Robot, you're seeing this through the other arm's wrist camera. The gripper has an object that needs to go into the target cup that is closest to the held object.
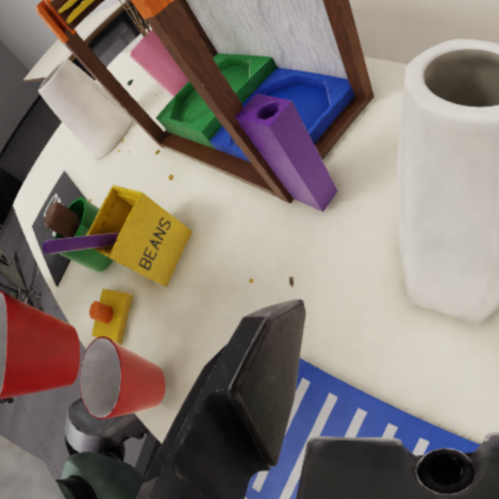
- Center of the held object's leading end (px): x=68, y=355
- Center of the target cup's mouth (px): x=98, y=377
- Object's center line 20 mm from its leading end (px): x=40, y=351
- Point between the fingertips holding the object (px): x=10, y=351
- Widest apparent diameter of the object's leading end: 62 px
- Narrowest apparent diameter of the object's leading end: 23 px
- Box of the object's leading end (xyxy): [57, 324, 80, 385]
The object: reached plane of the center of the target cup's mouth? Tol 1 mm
No
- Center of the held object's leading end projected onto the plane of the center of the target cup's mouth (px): x=104, y=363
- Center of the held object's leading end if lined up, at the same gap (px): x=62, y=370
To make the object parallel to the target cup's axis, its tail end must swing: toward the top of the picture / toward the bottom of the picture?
Up
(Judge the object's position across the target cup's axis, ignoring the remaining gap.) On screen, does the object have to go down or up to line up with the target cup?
Down
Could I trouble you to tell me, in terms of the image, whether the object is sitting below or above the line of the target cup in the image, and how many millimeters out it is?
Above, 9.7 mm
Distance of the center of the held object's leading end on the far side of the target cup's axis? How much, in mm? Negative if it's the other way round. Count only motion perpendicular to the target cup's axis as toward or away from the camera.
-5.8
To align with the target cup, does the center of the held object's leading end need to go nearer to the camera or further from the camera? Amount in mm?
5.8 mm further
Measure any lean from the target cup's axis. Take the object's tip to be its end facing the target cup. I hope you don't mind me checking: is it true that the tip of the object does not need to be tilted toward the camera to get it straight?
Yes
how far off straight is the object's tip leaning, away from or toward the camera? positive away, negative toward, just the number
-3°
